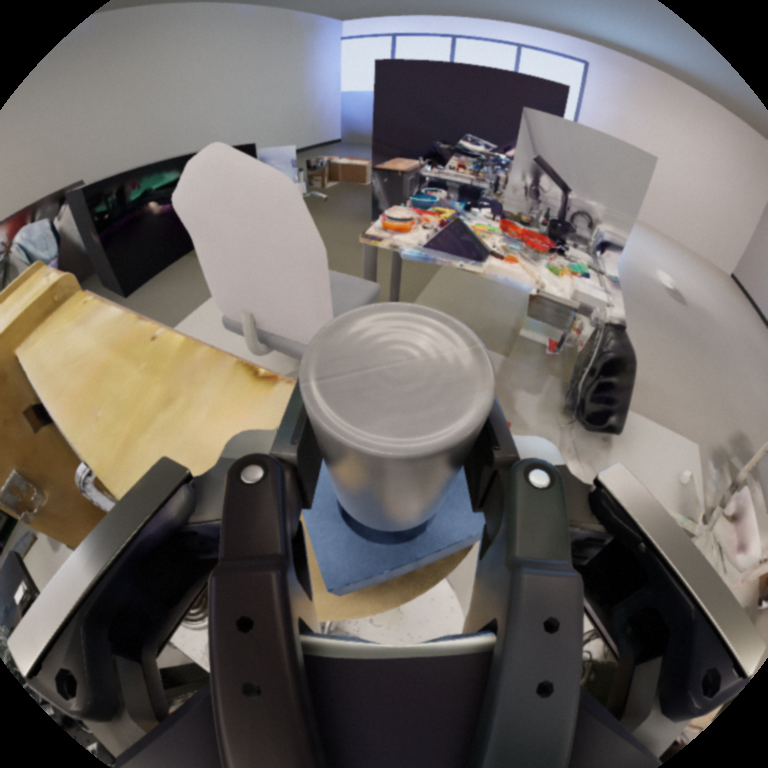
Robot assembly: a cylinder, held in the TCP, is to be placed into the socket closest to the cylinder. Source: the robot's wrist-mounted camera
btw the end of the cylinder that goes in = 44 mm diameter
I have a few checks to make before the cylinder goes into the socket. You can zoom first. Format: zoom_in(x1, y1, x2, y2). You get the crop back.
zoom_in(230, 300, 520, 590)
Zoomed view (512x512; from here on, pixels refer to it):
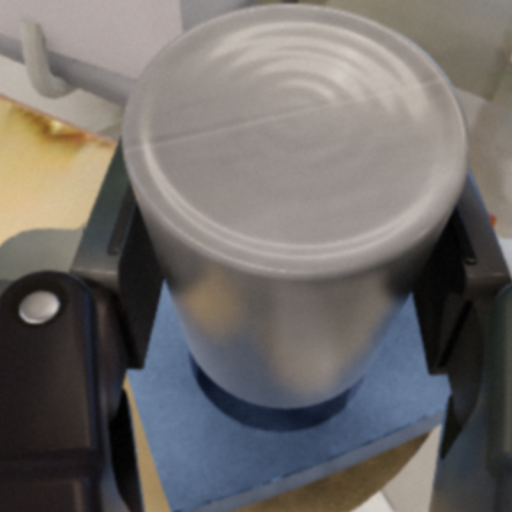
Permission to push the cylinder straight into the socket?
Yes. It's lined up and straight, so guide it straight in.
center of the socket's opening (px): [279, 342]
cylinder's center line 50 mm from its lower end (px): [297, 171]
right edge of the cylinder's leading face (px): [385, 321]
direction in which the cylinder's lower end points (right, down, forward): [-0.02, 0.61, 0.79]
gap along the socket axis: 2.0 cm
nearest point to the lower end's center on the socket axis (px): [283, 309]
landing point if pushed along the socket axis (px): [279, 341]
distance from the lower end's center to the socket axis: 0.0 cm
